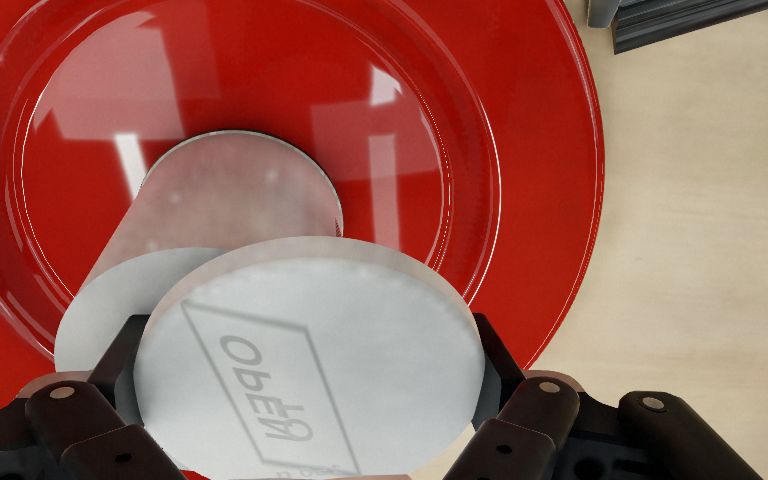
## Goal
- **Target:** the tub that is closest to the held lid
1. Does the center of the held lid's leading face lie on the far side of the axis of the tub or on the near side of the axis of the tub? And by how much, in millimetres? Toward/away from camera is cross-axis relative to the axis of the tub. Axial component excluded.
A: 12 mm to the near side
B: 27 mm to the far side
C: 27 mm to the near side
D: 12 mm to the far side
A
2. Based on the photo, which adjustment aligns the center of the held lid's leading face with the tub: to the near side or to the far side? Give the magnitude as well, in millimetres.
12 mm to the far side
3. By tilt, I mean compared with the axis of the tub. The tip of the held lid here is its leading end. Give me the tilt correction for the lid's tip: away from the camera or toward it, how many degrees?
Away from the camera, 7°
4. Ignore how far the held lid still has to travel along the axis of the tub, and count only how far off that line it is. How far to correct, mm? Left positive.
26 mm
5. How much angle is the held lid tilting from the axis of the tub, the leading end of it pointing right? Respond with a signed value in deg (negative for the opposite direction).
-1
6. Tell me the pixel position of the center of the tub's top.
[208, 372]
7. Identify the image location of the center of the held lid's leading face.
[315, 370]
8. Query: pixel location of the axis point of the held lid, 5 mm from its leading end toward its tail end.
[315, 387]
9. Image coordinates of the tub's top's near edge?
[215, 246]
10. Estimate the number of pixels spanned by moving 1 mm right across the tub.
4.0
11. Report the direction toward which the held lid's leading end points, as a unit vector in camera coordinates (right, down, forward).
[-0.10, -0.58, 0.81]
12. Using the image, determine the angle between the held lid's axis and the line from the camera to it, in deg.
47
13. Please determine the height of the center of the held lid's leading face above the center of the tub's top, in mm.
11
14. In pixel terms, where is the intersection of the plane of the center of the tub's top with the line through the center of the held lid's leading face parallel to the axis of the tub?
[314, 341]
